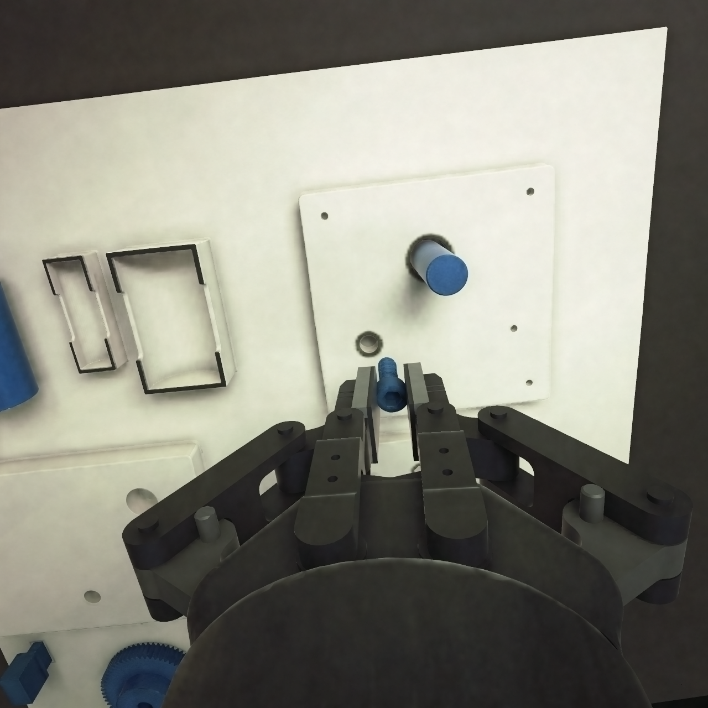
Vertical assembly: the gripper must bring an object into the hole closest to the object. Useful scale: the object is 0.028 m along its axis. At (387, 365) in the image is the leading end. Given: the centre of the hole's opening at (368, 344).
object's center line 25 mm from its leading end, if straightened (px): (392, 388)
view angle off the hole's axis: 19°
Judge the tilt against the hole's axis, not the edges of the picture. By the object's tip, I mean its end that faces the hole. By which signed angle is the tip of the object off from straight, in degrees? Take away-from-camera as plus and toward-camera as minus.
-7°
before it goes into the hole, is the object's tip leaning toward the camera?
yes
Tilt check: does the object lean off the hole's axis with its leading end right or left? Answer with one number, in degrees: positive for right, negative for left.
1
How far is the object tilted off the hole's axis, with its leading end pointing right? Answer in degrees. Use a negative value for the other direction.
1
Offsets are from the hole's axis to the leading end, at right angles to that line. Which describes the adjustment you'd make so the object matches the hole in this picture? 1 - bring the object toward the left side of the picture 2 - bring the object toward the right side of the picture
1
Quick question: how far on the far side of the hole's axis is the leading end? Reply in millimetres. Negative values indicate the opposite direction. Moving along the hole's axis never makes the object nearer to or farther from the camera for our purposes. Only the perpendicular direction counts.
3.0
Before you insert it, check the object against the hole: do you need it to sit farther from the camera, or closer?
Closer
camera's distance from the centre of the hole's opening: 23.6 cm
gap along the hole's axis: 23.2 mm
